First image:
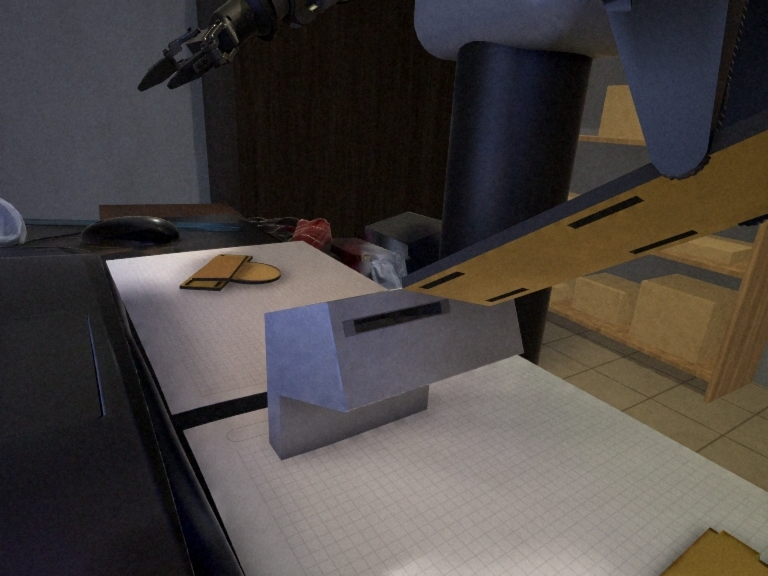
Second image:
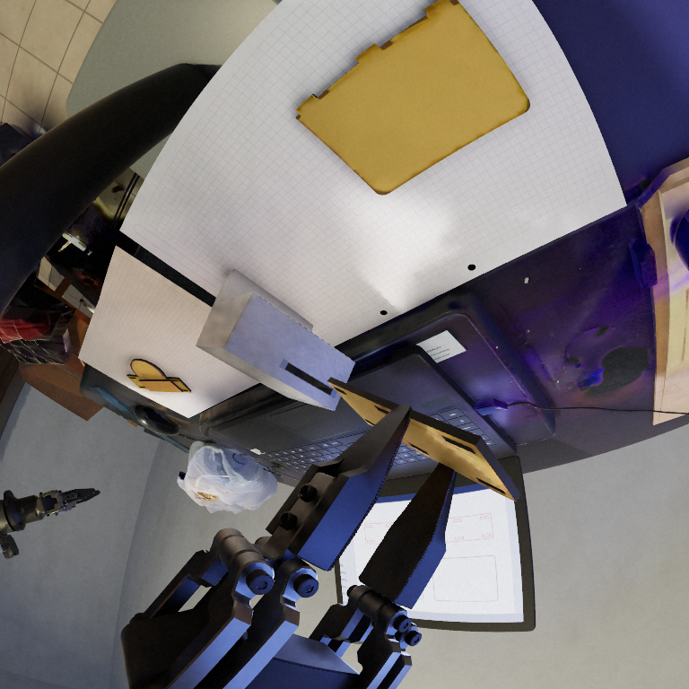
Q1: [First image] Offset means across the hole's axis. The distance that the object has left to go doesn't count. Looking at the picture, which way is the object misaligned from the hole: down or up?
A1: Up

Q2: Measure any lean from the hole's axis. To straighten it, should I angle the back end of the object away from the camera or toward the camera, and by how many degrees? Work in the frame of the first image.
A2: Toward the camera, 9.2 degrees

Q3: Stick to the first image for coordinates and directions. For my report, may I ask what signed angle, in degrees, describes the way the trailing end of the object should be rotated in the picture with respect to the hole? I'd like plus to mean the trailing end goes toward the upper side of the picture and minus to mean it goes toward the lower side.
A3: -10.1°

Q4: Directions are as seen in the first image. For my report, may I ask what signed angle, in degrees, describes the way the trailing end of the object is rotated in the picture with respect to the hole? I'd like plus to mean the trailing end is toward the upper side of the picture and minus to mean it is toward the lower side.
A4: +10.1°

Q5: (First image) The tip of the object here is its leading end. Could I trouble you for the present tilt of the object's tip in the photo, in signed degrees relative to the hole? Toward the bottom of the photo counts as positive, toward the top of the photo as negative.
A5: +10.1°

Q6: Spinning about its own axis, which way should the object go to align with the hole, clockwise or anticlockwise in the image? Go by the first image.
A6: It should go anticlockwise.

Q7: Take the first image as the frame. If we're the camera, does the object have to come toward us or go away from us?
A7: away from us
